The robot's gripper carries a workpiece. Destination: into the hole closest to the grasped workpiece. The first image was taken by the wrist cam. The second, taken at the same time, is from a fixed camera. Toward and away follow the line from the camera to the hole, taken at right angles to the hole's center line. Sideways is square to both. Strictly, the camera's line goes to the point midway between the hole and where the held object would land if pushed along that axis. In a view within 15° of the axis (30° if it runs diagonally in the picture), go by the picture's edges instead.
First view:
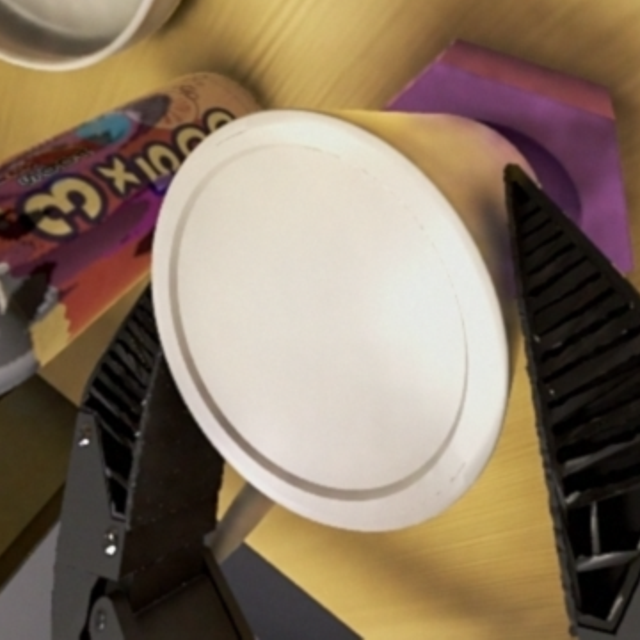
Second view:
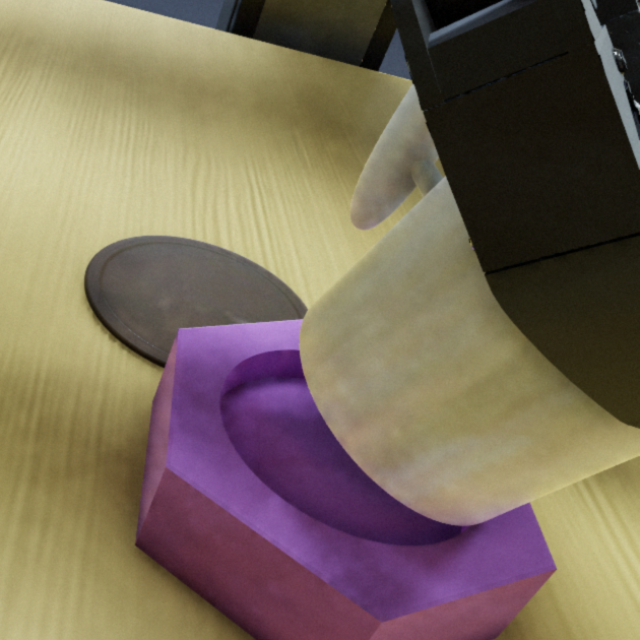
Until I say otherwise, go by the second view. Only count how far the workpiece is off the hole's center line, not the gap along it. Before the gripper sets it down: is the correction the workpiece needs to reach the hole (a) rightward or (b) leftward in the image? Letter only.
b
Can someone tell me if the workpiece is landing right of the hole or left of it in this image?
It's landing right of it.
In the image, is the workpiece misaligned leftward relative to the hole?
No
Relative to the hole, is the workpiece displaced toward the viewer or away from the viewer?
Away from the viewer
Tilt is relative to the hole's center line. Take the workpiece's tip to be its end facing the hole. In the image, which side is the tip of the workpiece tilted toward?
Left
